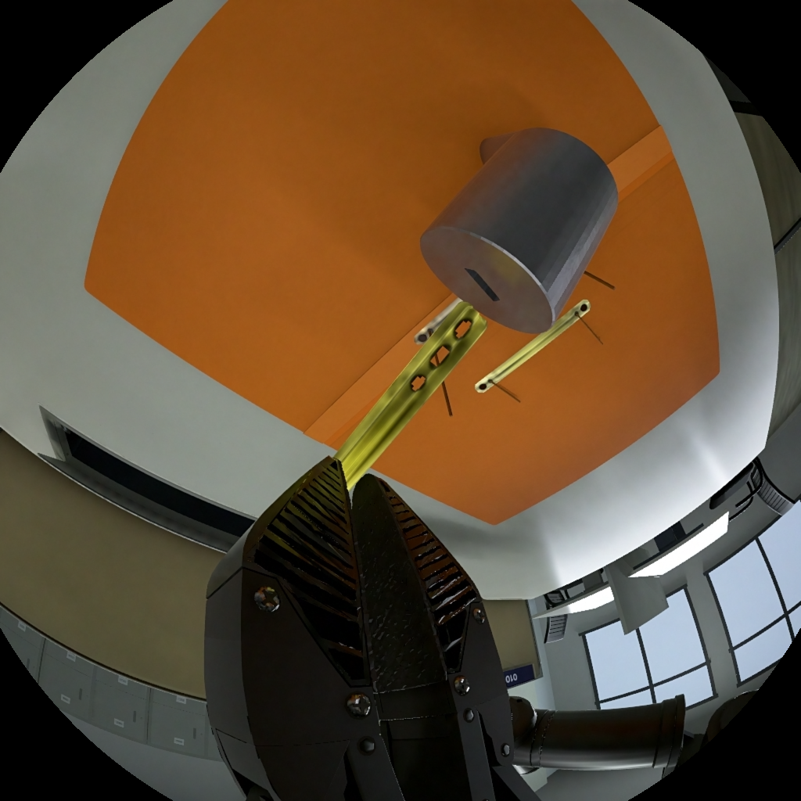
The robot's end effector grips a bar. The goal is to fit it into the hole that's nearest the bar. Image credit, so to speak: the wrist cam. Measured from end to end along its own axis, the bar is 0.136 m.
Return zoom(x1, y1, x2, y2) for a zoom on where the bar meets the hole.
zoom(340, 200, 620, 480)
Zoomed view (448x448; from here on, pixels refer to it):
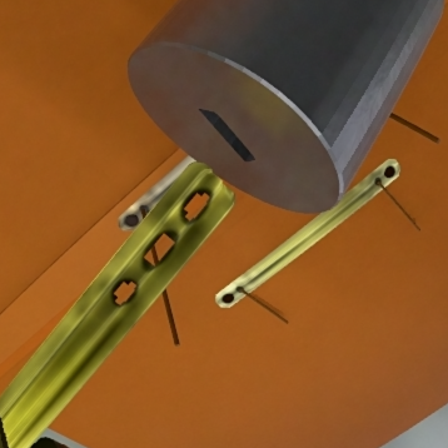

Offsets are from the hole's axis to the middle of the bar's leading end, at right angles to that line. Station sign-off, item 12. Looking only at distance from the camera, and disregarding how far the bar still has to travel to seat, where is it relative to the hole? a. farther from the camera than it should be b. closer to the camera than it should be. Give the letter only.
b

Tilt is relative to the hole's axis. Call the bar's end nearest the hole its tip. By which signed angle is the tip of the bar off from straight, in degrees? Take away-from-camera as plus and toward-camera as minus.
-8°

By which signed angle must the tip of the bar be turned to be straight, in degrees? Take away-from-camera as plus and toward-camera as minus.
+8°

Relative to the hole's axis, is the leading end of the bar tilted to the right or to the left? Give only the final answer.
Right

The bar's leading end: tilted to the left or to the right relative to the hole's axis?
Right

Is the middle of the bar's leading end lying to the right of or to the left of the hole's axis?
Right

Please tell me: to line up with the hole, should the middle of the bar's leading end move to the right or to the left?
Left
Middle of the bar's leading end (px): [220, 179]
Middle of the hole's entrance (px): [229, 136]
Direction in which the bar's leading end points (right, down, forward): [0.63, -0.76, -0.18]
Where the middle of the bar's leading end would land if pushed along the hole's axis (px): [248, 139]
